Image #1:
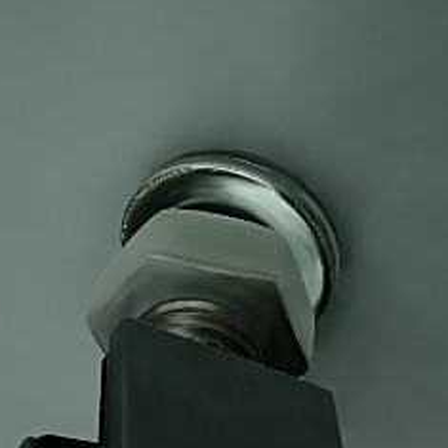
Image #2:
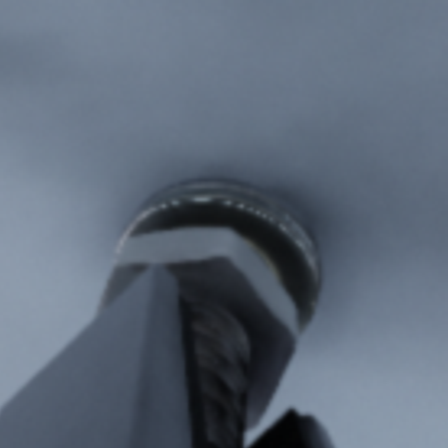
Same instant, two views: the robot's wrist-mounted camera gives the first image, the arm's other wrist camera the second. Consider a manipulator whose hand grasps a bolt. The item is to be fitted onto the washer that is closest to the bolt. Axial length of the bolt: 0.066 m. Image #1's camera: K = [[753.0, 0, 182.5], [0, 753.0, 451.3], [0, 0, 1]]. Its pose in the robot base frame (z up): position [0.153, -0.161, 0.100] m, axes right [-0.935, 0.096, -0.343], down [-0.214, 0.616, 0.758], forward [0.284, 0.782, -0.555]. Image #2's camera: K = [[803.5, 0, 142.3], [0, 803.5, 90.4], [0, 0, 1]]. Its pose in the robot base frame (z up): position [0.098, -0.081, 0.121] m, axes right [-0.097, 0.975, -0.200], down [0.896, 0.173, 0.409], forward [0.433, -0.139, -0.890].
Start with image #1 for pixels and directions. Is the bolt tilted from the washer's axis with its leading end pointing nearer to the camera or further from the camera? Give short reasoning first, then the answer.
Leading end at (209, 292)
10 mm back along its center line: (199, 338)
If it were straight, that would be at (187, 336)
The difference has a component of 2.7 px nearer to the camera
At about 4.58 px/mm, that's 2.7 / 4.58 = 0.6 mm
Its tail end leans asin(0.6 / 10) = 3° that way, so its leading end points further from the camera
Answer: Further
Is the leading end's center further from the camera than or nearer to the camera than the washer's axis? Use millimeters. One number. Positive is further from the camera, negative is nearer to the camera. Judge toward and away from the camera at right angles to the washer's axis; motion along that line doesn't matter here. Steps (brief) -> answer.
Image #1: leading end at (209, 292), washer at (221, 268)
Image #2: leading end at (193, 311), washer at (212, 285)
Let g be the gap along the axis, d the offset away from image #1's camera, and s the offset to the right in image #1
s ≈ 0.0 mm
In image #1 it looks 4.2 mm out along the axis: 0.68 g + 0.74 d = 4.2
In image #2 it looks -2.2 mm across the axis (right is positive): 0.92 d + 0.39 s = -2.2
Solving: g = 8.8 mm, d = -2.4 mm
Answer: -2.4
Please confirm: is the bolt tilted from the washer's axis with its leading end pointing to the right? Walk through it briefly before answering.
Leading end at (209, 292)
10 mm back along its center line: (199, 338)
If it were straight, that would be at (187, 336)
The difference has a component of 11.7 px to the right
At about 6.81 px/mm, that's 11.7 / 6.81 = 1.7 mm
Its tail end leans asin(1.7 / 10) = 10° that way, so its leading end points to the left
Answer: No
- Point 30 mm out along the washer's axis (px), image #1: (155, 400)
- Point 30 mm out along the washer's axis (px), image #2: (186, 417)
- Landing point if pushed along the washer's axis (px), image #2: (201, 278)
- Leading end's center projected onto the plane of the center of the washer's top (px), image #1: (226, 258)
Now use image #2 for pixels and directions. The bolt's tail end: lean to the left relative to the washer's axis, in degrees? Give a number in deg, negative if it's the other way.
-1
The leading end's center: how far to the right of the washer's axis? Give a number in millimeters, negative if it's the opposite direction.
-2.2
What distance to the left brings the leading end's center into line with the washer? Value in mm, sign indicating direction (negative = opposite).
-2.2
